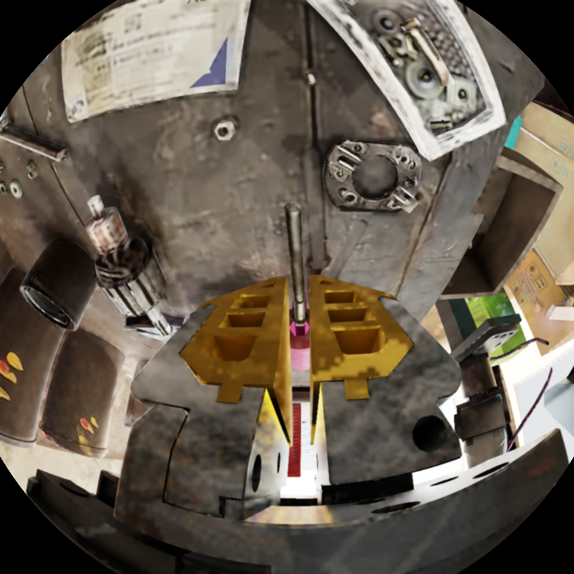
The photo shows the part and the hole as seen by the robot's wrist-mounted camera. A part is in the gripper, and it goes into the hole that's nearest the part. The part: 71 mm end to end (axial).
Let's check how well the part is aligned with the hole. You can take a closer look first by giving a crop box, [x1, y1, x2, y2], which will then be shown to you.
[240, 260, 340, 360]
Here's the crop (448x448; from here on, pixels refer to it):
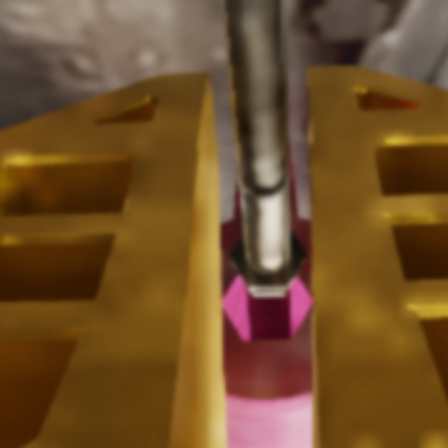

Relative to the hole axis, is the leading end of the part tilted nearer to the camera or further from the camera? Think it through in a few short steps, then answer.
Leading end at (269, 272)
30 mm back along its center line: (260, 127)
If it were straight, that would be at (259, 104)
The difference has a component of 22.5 px nearer to the camera
At about 8.6 px/mm, that's 22.5 / 8.6 = 2.6 mm
Its back end leans asin(2.6 / 30) = 5° that way, so its leading end points further from the camera
Final answer: Further
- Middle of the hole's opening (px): (266, 302)
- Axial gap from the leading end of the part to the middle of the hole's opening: 6.6 mm
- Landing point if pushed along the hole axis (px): (270, 300)
